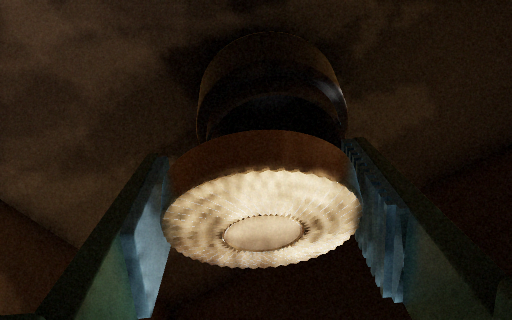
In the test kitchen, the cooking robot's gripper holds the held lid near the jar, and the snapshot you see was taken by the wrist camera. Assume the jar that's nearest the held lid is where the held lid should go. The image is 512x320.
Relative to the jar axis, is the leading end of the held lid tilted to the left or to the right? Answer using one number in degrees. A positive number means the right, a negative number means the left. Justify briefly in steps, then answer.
Leading end at (259, 191)
10 mm back along its center line: (262, 222)
If it were straight, that would be at (261, 216)
The difference has a component of 0.1 px to the right
At about 3.69 px/mm, that's 0.1 / 3.69 = 0.0 mm
Its rear end leans asin(0.0 / 10) = 0° that way
Final answer: 0

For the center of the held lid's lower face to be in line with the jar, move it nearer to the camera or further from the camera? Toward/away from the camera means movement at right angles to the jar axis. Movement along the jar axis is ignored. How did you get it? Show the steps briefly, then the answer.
Leading end at (259, 191), jar at (275, 153)
Gap along the axis ≈ 22.4 mm
Pushed straight on, it lands at (256, 144)
Its miss has a component of 10.1 px nearer to the camera
Scale that way ≈ 2.4 px/mm
Offset = 10.1 / 2.4 = 4.2 mm
Final answer: further

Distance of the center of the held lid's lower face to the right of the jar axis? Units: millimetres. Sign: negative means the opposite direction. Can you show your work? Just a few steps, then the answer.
Leading end at (259, 191), jar at (275, 153)
Gap along the axis ≈ 22.4 mm
Pushed straight on, it lands at (256, 144)
Its miss has a component of 18.1 px to the left
Scale that way ≈ 3.03 px/mm
Offset = 18.1 / 3.03 = 6.0 mm
Final answer: -6.0

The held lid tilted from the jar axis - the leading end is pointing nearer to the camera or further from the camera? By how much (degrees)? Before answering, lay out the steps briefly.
If it were straight, the held lid would be seen about 43° from end-on
It's seen about 58° from end-on
Its rear end leans 58 - 43 = 15° further from the camera, so its leading end points nearer to the camera
Final answer: 15° nearer

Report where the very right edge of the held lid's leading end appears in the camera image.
(355, 182)

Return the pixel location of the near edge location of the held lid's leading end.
(251, 129)

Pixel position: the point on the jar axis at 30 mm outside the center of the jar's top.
(283, 219)

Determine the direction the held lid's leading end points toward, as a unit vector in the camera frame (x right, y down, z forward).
[-0.06, -0.80, 0.60]

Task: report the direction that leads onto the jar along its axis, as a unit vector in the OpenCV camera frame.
[-0.04, -0.63, 0.78]

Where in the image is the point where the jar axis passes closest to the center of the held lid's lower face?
(281, 199)
